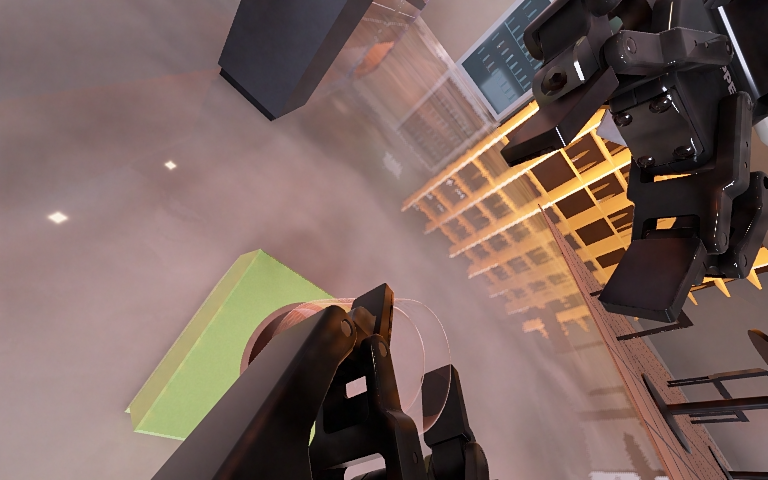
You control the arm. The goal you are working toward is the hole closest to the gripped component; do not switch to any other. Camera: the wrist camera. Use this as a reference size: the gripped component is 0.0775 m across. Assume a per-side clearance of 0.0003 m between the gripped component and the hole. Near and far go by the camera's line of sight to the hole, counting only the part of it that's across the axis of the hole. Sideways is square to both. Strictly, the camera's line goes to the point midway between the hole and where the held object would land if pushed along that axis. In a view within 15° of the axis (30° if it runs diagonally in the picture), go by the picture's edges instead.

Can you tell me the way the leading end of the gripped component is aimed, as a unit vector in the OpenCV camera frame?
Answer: [-0.68, 0.26, 0.69]
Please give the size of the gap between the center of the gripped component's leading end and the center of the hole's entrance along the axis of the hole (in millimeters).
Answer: 35.5
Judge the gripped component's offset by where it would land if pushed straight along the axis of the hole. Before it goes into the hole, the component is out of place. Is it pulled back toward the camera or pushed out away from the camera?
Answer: Pulled back
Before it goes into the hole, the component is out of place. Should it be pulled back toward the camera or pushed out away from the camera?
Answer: Pushed out
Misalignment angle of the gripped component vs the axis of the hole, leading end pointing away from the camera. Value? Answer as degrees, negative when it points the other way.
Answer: +5
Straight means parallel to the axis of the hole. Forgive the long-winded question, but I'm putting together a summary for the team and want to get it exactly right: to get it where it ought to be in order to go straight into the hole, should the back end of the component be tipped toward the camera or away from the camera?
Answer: Away
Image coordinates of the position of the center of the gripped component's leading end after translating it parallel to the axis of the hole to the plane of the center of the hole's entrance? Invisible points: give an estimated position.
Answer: (296, 347)
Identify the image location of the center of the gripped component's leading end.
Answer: (319, 353)
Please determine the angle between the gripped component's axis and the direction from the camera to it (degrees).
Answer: 30
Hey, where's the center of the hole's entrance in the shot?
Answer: (298, 357)
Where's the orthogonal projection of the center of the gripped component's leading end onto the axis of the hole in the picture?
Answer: (321, 364)
